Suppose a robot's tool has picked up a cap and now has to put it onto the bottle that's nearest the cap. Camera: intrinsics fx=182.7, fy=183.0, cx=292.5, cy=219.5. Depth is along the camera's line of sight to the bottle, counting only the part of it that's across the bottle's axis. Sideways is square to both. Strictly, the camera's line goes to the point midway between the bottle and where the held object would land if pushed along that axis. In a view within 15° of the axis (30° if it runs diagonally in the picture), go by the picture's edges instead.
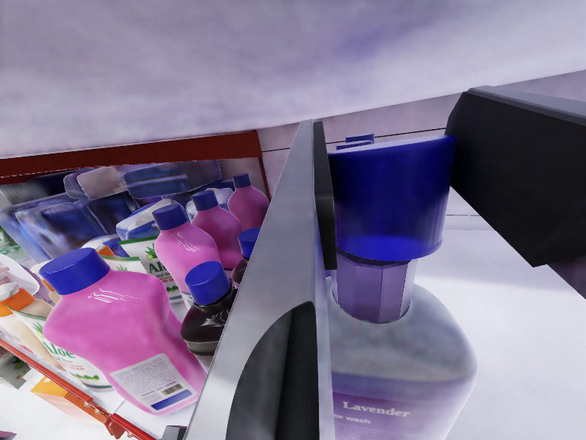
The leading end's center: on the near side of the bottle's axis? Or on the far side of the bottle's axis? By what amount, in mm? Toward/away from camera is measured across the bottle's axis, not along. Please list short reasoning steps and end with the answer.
Leading end at [379, 232], bottle at [369, 241]
Gap along the axis ≈ 3.2 mm
Pushed straight on, it lands at [379, 239]
Its miss has a component of 2.4 px to the far side
Scale that way ≈ 1.33 px/mm
Offset = 2.4 / 1.33 = 1.8 mm
Final answer: 1.8 mm to the far side

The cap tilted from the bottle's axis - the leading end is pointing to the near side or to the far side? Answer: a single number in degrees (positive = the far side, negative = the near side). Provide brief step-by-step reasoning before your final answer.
If it were straight, the cap would be seen about 59° from end-on
It's seen about 64° from end-on
Its back end leans 64 - 59 = 5° to the far side, so its leading end points to the near side
Final answer: -5

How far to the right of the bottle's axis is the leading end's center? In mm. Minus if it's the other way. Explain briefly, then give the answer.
Leading end at [379, 232], bottle at [369, 241]
Gap along the axis ≈ 3.2 mm
Pushed straight on, it lands at [379, 239]
Its miss has a component of 9.4 px right
Scale that way ≈ 2.69 px/mm
Offset = 9.4 / 2.69 = 3.5 mm
Final answer: +3.5

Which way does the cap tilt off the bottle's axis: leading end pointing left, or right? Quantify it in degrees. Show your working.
Leading end at [379, 232]
30 mm back along its center line: [381, 154]
If it were straight, that would be at [385, 154]
The difference has a component of 3.6 px left
At about 3.33 px/mm, that's 3.6 / 3.33 = 1.1 mm
Its back end leans asin(1.1 / 30) = 2° that way, so its leading end points right
Final answer: 2 degrees right

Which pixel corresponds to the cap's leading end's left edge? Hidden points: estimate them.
[331, 230]

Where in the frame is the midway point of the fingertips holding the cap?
[380, 145]

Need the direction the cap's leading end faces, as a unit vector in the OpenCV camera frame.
[0.15, 0.92, 0.35]

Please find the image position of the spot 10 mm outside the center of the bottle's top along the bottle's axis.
[370, 219]

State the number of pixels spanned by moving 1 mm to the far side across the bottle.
1.3
